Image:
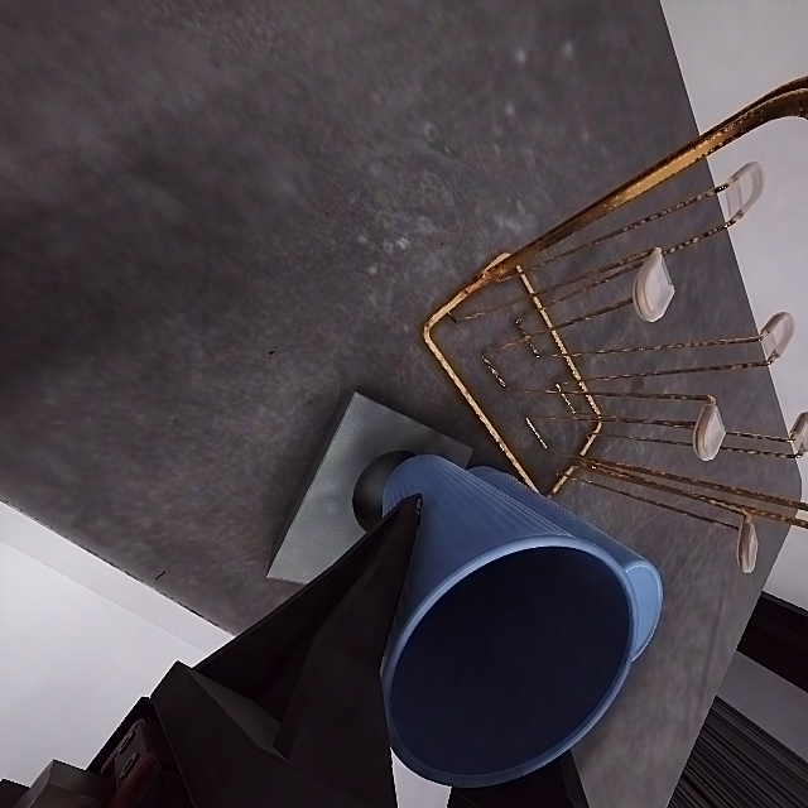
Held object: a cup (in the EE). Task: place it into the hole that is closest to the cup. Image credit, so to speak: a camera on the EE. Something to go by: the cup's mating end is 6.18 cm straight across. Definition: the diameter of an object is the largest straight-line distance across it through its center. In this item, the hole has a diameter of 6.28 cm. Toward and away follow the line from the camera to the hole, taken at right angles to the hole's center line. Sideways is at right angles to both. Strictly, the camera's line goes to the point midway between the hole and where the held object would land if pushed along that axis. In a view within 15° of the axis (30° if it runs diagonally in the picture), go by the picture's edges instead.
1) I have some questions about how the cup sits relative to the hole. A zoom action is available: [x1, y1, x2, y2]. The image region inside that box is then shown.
[210, 250, 680, 720]
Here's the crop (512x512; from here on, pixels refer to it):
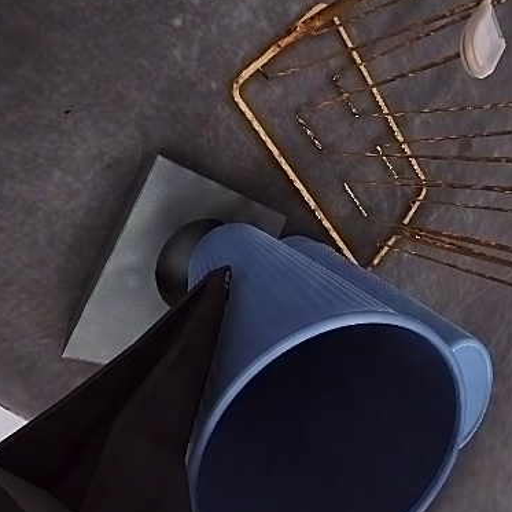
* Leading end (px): (232, 264)
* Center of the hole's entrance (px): (204, 267)
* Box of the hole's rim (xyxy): [155, 218, 247, 315]
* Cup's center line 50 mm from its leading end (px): (262, 316)
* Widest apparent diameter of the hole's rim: 102 px
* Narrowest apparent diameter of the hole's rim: 87 px
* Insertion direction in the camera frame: [-0.37, -0.05, 0.93]
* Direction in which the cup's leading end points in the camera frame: [-0.20, -0.15, 0.97]
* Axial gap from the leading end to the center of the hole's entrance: 7.9 mm
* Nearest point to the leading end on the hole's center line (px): (208, 271)
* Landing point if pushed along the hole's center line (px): (227, 260)

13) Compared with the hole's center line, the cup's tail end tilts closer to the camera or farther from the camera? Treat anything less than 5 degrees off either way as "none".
none

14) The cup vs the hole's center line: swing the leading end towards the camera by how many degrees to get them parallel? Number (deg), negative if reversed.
+3

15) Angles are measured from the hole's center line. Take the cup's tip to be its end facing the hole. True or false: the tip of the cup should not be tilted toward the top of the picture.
True

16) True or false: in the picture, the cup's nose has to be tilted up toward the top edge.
False

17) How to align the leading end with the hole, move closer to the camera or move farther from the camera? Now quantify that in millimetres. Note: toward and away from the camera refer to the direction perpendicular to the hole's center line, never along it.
Closer, 9.7 mm

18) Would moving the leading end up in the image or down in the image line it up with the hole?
Down

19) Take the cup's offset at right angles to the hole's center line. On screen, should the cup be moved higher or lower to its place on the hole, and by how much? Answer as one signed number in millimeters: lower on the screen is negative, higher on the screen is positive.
-13.1 mm
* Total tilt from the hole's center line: 11 degrees
